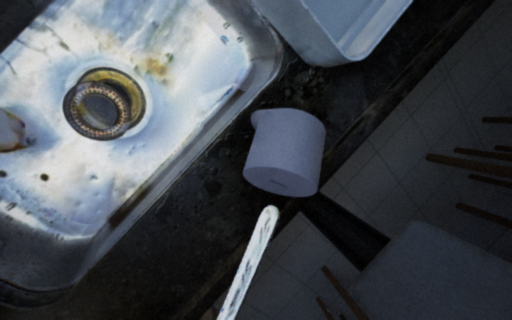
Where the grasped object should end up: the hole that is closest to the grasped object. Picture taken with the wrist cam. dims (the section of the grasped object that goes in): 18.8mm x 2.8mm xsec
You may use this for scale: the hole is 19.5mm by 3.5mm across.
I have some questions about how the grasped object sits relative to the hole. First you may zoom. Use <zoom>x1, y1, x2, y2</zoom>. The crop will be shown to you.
<zoom>200, 130, 350, 280</zoom>
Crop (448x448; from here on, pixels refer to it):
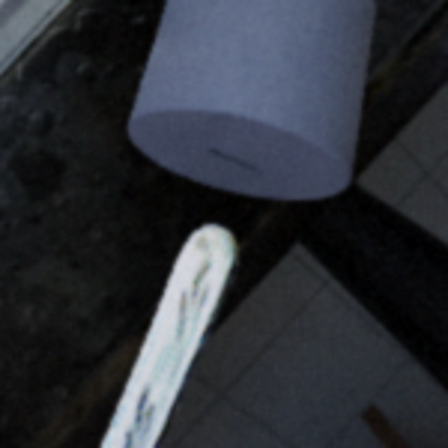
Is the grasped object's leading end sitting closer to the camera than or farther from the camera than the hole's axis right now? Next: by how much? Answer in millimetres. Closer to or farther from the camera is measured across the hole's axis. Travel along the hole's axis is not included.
Hard to tell from this view: somewhere between 3.0 mm closer and 9.0 mm farther. A closer look or another angle would help.
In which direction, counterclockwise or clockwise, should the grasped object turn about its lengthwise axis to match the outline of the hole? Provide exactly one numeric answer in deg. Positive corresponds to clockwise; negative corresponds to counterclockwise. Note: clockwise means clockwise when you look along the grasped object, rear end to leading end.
-5
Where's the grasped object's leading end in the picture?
[224, 227]
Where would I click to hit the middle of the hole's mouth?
[234, 160]
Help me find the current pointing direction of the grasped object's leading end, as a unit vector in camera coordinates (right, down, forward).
[0.43, -0.82, 0.38]
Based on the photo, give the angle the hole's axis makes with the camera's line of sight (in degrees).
71
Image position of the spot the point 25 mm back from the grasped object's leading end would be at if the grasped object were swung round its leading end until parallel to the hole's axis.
[204, 315]
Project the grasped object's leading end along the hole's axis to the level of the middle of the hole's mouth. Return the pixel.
[239, 162]
